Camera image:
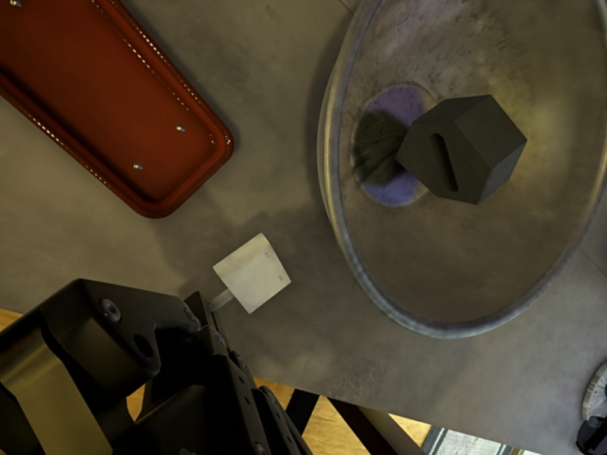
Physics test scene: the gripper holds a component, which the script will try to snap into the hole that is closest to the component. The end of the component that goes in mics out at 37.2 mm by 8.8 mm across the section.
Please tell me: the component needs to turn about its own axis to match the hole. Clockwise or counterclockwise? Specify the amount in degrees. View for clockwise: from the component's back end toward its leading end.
Counterclockwise, 19°
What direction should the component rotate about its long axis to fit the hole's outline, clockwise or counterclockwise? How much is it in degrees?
Counterclockwise, 19°
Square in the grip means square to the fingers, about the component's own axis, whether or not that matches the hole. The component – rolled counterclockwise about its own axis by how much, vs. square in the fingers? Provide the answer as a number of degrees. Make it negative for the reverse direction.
-19
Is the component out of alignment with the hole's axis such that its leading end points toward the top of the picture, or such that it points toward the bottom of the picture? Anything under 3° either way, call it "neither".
neither
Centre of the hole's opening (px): (444, 163)
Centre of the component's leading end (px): (276, 258)
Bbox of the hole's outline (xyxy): [430, 133, 457, 191]
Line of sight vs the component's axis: 84°
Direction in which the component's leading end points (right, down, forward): [0.79, -0.58, 0.22]
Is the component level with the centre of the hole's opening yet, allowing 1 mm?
No
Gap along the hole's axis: 108 mm
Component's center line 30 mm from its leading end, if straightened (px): (225, 296)
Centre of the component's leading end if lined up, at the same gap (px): (292, 279)
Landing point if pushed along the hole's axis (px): (430, 145)
